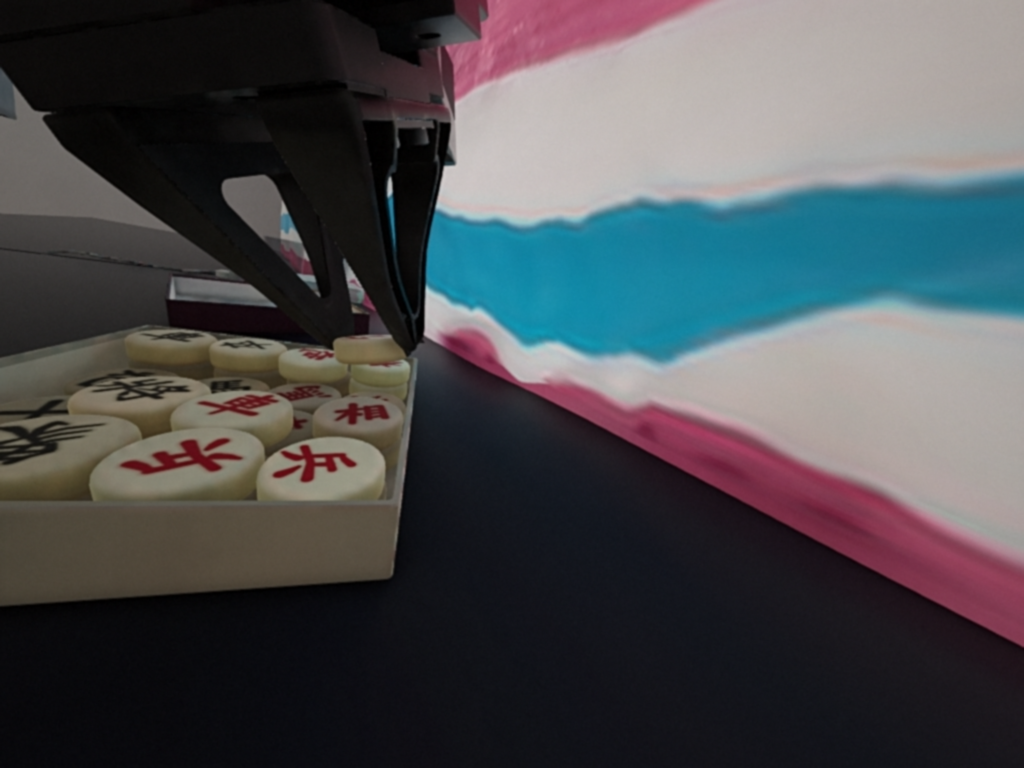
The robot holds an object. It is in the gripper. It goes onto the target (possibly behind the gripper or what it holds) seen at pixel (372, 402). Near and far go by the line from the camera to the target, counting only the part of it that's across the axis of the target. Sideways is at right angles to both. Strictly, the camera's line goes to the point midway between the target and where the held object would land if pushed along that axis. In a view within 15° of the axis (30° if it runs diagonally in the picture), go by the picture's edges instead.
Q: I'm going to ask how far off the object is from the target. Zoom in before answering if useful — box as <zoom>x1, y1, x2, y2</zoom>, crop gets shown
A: <zoom>320, 330, 440, 450</zoom>
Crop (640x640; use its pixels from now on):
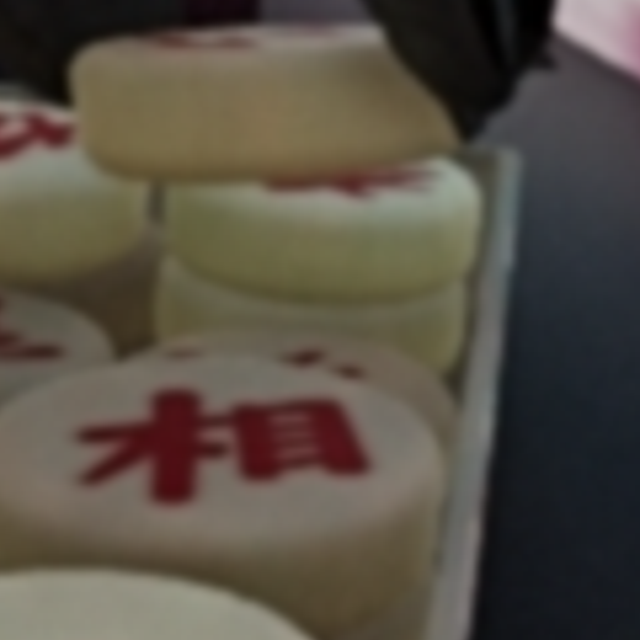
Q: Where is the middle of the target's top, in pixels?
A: [280, 386]
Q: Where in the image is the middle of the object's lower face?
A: [287, 160]
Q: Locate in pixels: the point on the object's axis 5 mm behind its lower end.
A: [279, 93]
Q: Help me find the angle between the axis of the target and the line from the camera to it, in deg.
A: 66°
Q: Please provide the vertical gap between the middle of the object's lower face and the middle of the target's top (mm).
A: 18.6 mm
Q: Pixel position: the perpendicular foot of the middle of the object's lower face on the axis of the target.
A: [296, 160]
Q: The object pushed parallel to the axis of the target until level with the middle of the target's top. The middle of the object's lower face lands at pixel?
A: [272, 388]
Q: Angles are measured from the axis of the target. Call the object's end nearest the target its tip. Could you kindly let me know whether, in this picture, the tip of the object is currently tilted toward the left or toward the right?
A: The tip is tilted toward the right.
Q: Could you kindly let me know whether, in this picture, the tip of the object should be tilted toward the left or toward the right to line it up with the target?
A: The tip should be tilted toward the left.
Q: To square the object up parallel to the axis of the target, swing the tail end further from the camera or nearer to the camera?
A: nearer
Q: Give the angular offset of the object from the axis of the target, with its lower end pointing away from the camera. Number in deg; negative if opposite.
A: -9
